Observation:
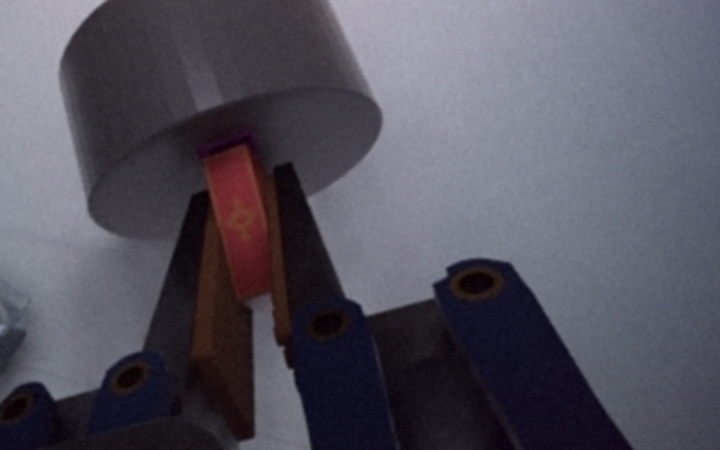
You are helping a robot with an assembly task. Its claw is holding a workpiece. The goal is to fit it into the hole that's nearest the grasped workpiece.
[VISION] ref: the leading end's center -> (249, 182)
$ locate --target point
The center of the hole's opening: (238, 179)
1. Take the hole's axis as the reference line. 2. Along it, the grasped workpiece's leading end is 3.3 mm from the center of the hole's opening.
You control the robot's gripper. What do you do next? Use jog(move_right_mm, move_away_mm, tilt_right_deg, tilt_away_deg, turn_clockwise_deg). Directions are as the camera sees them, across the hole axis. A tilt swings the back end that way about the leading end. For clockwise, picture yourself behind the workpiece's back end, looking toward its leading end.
jog(-2.2, 3.9, 4, 1, 8)
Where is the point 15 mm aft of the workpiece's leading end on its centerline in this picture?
(264, 239)
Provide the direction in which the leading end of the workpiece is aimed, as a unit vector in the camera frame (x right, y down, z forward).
[-0.22, -0.90, 0.38]
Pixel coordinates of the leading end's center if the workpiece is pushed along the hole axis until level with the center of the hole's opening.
(245, 170)
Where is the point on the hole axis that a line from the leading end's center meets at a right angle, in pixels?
(242, 190)
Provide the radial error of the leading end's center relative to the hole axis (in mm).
4 mm
